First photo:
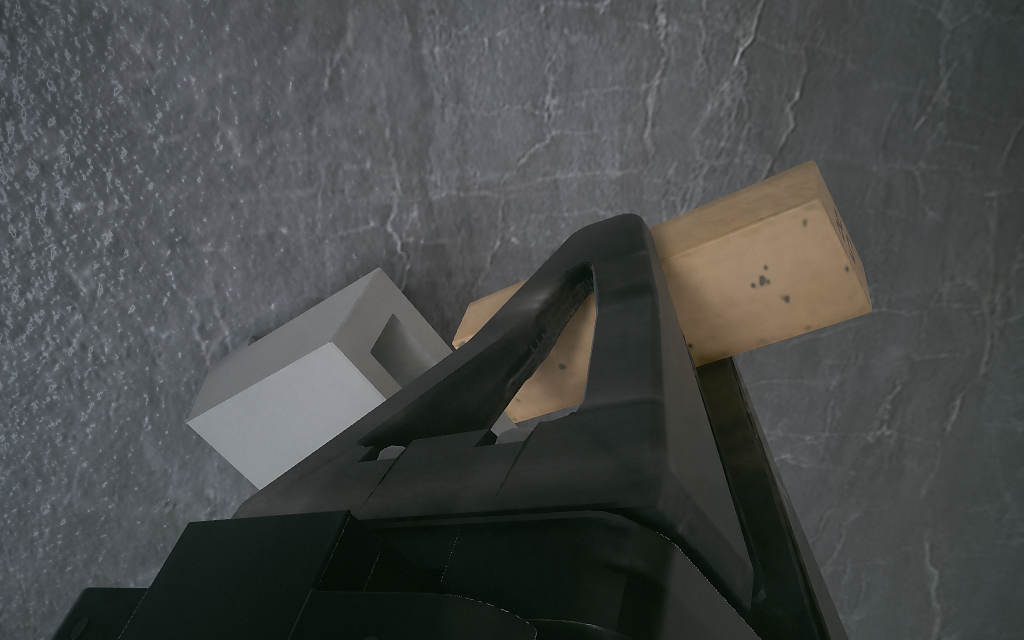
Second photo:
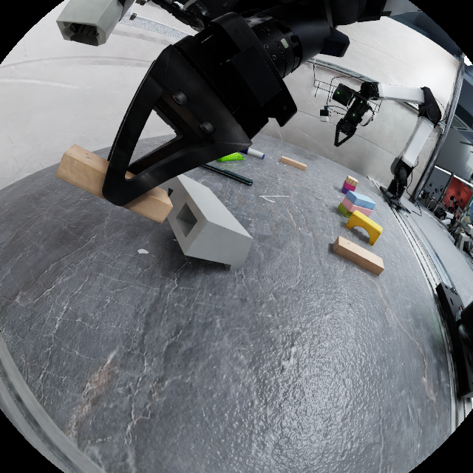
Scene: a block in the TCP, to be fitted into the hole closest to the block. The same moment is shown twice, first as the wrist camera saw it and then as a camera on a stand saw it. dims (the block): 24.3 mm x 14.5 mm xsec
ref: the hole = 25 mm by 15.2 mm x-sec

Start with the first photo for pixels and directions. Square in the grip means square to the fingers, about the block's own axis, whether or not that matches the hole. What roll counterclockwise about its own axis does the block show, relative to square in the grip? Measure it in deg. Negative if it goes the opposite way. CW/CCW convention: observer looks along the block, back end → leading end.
-8
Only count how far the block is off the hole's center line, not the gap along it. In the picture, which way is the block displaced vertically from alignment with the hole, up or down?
Down
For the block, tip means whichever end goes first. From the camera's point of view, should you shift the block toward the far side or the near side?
The near side
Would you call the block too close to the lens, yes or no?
No
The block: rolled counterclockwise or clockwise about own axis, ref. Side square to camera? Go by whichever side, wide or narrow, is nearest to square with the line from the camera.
Counterclockwise
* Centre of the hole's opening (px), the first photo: x=417, y=371
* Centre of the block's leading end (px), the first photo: x=491, y=363
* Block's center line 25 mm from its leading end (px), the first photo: x=590, y=327
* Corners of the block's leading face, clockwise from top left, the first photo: x=468, y=302, x=527, y=380, x=513, y=424, x=449, y=344
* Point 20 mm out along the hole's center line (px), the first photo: x=485, y=338
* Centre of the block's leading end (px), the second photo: x=164, y=206
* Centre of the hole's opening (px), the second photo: x=185, y=219
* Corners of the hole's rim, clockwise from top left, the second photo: x=185, y=202, x=197, y=220, x=185, y=238, x=175, y=217
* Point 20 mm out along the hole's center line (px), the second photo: x=162, y=210
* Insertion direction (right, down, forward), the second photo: [0.62, 0.23, 0.74]
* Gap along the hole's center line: 17.4 mm
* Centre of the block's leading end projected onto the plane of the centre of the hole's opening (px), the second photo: x=183, y=214
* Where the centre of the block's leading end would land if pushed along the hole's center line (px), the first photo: x=432, y=391
